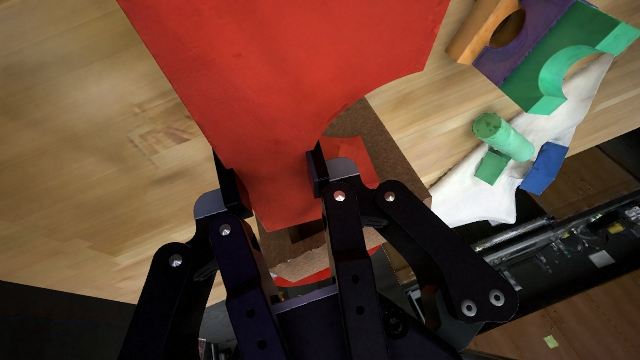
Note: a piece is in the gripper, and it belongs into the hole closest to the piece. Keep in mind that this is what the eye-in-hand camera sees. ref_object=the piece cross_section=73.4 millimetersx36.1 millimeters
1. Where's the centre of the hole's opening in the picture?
[330, 200]
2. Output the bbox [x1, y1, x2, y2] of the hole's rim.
[279, 160, 389, 244]
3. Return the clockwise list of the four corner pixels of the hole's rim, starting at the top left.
[279, 201], [367, 160], [389, 200], [291, 244]
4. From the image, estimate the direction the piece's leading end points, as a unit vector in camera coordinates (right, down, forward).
[0.02, 0.46, 0.89]
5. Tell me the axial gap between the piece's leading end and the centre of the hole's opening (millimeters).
13.1 mm
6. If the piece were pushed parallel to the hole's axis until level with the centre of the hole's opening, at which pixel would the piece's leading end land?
[319, 203]
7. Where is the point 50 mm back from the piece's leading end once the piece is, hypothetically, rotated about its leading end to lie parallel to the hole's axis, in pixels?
[285, 156]
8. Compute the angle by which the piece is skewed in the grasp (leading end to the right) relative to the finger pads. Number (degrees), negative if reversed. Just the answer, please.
0
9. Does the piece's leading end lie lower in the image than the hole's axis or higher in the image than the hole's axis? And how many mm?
Lower, 0.5 mm
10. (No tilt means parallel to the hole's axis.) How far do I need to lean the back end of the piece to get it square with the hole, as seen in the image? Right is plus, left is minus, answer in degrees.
-16°
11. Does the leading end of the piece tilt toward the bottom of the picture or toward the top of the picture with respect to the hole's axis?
Up
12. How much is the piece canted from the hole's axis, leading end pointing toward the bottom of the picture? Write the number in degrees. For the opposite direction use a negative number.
-3
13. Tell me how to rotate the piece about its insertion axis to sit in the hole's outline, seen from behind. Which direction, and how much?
Counterclockwise, 4 degrees
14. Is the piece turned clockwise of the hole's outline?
Yes.
